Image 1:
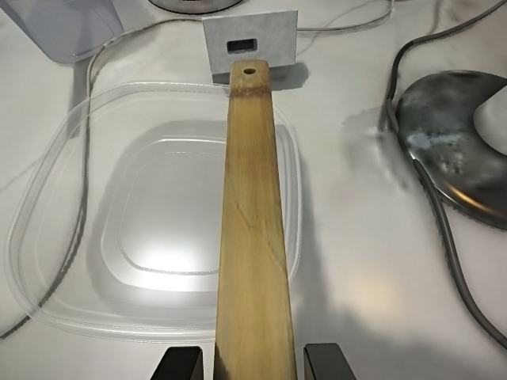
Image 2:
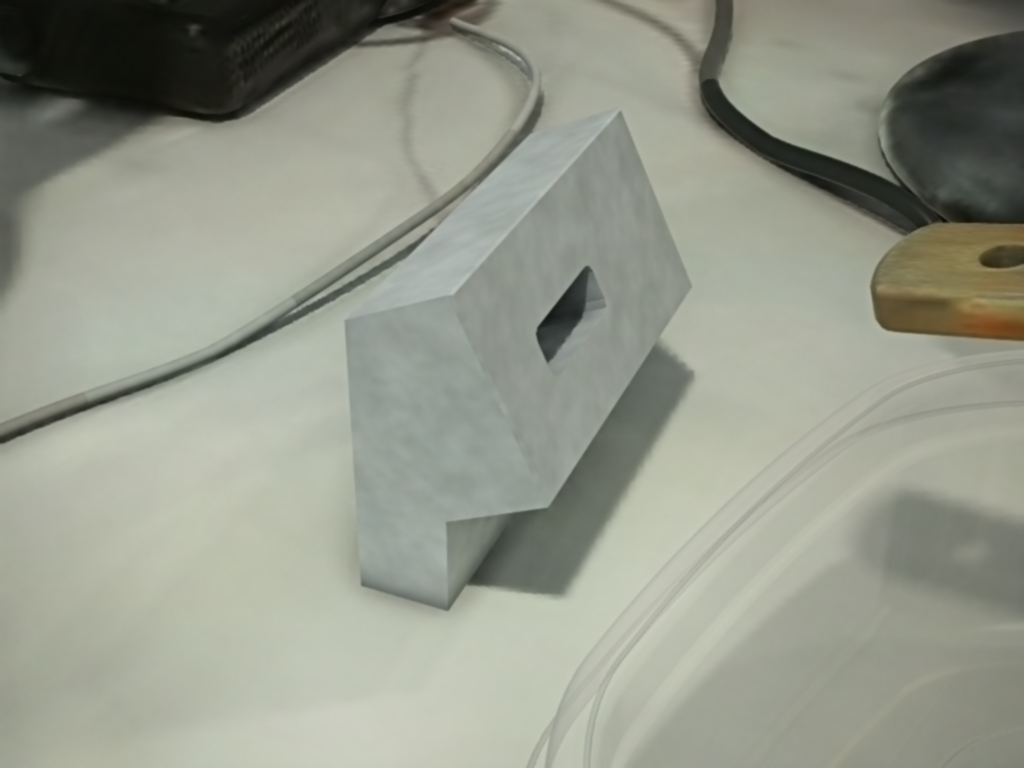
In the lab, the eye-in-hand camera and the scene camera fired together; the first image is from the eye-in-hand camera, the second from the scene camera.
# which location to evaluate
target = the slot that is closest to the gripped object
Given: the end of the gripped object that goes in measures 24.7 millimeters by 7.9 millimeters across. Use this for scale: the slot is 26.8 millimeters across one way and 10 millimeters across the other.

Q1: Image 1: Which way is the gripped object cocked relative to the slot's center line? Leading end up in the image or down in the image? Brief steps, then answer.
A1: Leading end at [249, 64]
50 mm back along its center line: [250, 105]
If it were straight, that would be at [266, 85]
The difference has a component of 20.0 px down in the image
At about 1.94 px/mm, that's 20.0 / 1.94 = 10.3 mm
Its back end leans asin(10.3 / 50) = 12° that way, so its leading end points up in the image
=> Up
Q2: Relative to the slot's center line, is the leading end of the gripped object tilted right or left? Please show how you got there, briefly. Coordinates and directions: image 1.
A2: Leading end at [249, 64]
50 mm back along its center line: [250, 105]
If it were straight, that would be at [266, 85]
The difference has a component of 15.0 px left
At about 1.84 px/mm, that's 15.0 / 1.84 = 8.2 mm
Its back end leans asin(8.2 / 50) = 9° that way, so its leading end points right
=> Right
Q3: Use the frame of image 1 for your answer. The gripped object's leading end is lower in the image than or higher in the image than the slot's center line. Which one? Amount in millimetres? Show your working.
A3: Leading end at [249, 64], slot at [242, 46]
Gap along the axis ≈ 57.4 mm
Pushed straight in, it lands at [238, 49]
Its miss has a component of 3.0 px down in the image
Scale that way ≈ 1.34 px/mm
Offset = 3.0 / 1.34 = 2.2 mm
=> 2.2 mm lower
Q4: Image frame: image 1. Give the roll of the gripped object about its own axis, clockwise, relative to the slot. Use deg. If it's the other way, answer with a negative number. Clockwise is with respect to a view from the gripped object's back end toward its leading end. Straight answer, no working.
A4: 1
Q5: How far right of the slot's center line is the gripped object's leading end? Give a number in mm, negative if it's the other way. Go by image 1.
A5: -3.6
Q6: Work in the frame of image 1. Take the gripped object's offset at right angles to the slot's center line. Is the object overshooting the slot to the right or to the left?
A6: left
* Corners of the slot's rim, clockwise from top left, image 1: [226, 41], [256, 38], [257, 51], [228, 54]
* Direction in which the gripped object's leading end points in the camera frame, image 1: [-0.02, -0.80, 0.60]
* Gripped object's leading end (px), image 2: [884, 274]
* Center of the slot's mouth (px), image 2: [572, 320]
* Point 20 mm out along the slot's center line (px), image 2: [673, 298]
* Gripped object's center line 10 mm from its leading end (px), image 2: [946, 277]
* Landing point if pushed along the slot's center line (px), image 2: [569, 339]
